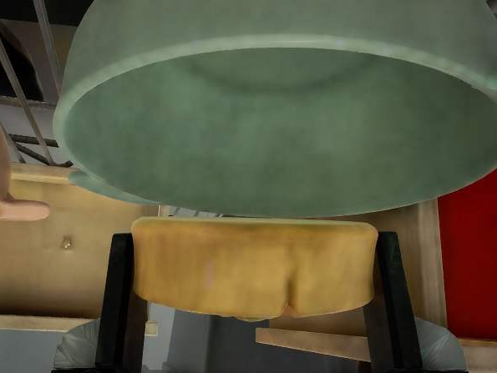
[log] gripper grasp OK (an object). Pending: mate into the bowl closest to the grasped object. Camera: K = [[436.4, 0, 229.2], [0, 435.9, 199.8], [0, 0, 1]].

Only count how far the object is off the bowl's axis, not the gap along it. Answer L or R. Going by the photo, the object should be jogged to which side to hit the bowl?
R

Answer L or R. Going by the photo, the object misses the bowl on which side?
L

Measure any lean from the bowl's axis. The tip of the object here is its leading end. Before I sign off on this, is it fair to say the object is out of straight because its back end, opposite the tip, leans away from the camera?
Yes

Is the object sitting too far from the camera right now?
Yes

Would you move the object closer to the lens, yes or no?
Yes
